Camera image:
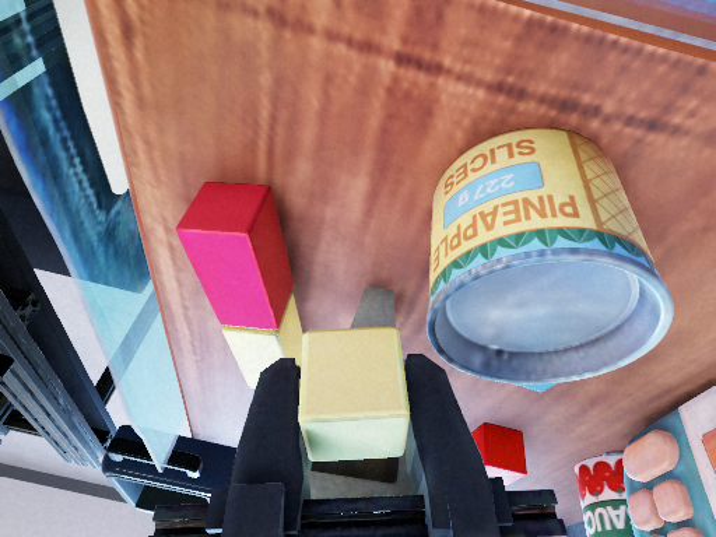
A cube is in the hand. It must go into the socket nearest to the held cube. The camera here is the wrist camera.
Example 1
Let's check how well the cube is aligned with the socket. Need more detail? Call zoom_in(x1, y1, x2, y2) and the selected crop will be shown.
zoom_in(210, 297, 450, 537)
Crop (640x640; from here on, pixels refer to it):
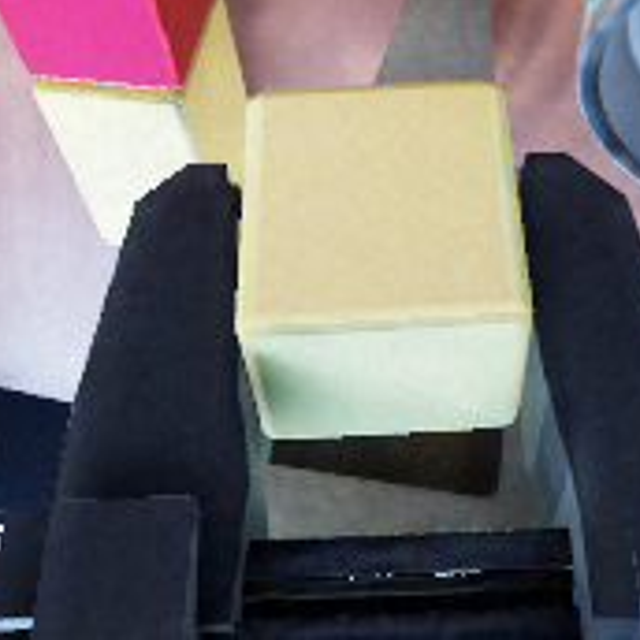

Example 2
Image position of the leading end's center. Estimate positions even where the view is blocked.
[385, 316]

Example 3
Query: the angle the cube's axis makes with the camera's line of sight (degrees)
25 degrees

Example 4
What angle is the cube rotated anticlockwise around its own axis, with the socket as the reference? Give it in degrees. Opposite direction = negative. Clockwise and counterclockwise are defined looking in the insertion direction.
12

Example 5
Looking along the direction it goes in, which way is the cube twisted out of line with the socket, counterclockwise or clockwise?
It's twisted 12° counterclockwise out of line.

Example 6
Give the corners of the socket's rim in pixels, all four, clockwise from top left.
[297, 232], [519, 261], [497, 500], [243, 460]

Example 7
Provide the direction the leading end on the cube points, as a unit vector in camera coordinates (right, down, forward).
[0.02, 0.69, 0.72]

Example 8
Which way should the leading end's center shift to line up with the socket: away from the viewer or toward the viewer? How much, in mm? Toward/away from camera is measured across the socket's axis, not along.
Away, 4.6 mm

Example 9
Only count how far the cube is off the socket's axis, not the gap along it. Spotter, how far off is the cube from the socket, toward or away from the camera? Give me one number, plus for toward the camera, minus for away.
+4.6 mm

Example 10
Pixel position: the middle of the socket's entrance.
[389, 355]

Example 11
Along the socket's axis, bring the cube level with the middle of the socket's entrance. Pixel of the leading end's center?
[393, 387]

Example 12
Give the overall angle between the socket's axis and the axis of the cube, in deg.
2 degrees
